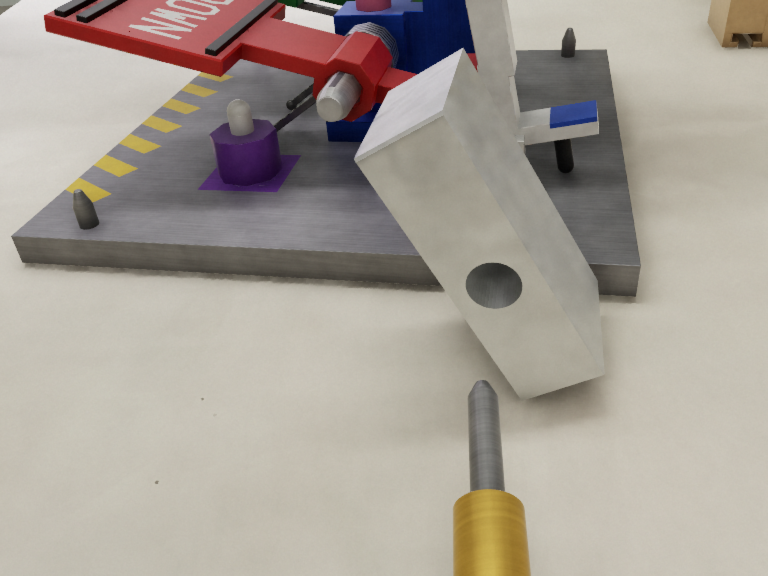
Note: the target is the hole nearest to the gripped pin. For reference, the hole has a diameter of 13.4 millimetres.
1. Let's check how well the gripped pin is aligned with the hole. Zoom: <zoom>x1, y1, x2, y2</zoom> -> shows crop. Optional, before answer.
<zoom>270, 176, 670, 576</zoom>
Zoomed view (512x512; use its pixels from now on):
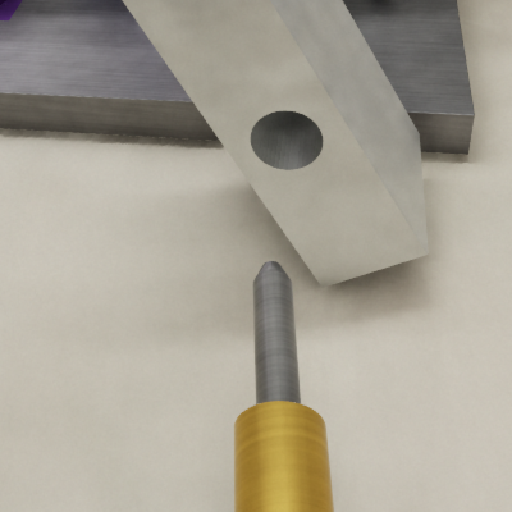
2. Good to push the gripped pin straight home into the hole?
No. Swing the gripped pin's back end 7° left, pivoting on its leading end. Then guide it straight in.
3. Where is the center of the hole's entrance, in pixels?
[286, 140]
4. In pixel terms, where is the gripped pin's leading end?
[271, 266]
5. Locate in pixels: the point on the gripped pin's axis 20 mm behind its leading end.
[276, 370]
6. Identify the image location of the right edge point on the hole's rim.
[322, 145]
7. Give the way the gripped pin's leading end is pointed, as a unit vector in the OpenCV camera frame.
[0.07, -0.62, 0.79]
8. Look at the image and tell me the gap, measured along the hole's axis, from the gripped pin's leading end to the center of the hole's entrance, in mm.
34.1 mm
